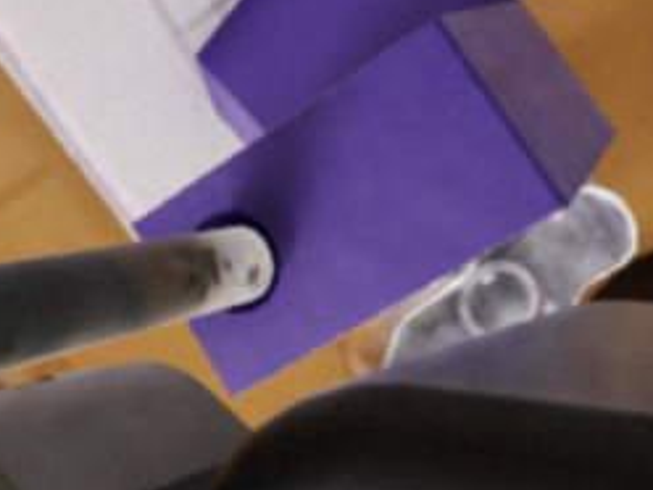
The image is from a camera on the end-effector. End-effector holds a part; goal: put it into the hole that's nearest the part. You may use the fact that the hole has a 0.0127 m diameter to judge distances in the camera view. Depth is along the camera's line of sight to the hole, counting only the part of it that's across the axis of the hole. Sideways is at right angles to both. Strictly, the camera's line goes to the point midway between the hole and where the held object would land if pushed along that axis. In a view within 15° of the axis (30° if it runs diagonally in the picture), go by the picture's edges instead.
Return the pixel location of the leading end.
[240, 263]

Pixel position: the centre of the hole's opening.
[232, 262]

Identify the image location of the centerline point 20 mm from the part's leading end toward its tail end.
[156, 282]

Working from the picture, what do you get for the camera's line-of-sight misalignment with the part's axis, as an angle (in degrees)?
28

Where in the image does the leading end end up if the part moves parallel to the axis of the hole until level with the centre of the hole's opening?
[249, 257]

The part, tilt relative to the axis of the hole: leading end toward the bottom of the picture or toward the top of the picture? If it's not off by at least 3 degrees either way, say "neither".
down

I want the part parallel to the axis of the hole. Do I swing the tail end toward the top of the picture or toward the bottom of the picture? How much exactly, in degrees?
8 degrees down

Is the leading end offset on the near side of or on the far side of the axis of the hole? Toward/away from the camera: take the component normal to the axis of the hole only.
near side

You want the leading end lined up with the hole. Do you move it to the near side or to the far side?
far side
